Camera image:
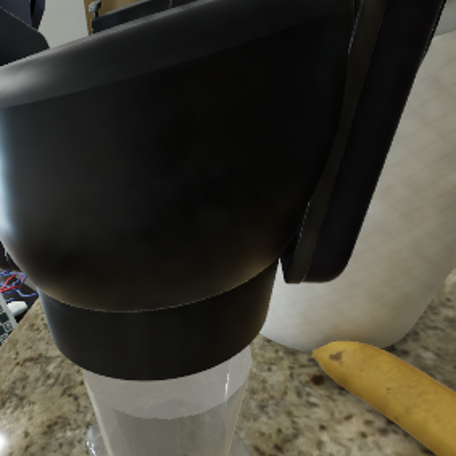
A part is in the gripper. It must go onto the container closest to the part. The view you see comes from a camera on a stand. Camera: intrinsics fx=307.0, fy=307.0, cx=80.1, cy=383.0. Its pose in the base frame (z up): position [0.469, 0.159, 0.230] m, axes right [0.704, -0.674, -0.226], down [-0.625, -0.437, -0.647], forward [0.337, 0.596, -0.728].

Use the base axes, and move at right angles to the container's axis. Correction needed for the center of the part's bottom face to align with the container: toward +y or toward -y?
-y
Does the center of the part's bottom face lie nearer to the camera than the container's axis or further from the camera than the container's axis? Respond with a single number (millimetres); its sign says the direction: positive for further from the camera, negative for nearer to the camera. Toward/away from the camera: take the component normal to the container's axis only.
1.9
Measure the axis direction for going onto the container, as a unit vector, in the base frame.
[0.00, 0.00, -1.00]
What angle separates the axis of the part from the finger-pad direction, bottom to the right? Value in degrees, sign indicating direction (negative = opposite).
0
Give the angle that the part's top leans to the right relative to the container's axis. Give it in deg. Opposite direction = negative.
1
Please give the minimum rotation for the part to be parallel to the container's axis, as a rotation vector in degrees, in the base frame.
[-1, -1, 0]
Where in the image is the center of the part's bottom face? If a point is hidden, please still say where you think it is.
(149, 304)
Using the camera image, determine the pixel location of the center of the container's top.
(160, 351)
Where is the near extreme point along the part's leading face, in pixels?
(153, 382)
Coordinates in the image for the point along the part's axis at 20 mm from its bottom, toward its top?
(144, 213)
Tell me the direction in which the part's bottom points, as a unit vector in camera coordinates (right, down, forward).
[0.21, 0.65, 0.73]
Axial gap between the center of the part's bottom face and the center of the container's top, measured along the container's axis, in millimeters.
13.5 mm
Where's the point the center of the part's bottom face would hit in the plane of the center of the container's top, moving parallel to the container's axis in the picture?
(152, 347)
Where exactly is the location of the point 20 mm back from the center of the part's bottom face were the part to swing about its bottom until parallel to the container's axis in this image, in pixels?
(142, 213)
